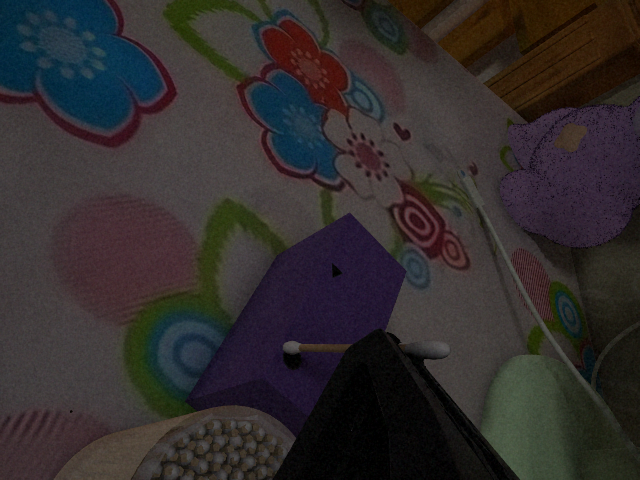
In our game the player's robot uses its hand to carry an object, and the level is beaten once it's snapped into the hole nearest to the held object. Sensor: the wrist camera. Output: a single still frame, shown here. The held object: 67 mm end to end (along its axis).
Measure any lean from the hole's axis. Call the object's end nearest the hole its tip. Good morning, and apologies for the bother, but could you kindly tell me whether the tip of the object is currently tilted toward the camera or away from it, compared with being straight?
Away

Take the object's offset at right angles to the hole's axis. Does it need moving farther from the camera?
Yes.

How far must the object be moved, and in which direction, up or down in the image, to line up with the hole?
4.0 mm down

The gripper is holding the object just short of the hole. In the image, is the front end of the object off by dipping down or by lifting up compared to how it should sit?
up

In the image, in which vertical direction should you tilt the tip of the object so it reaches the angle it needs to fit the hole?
Down
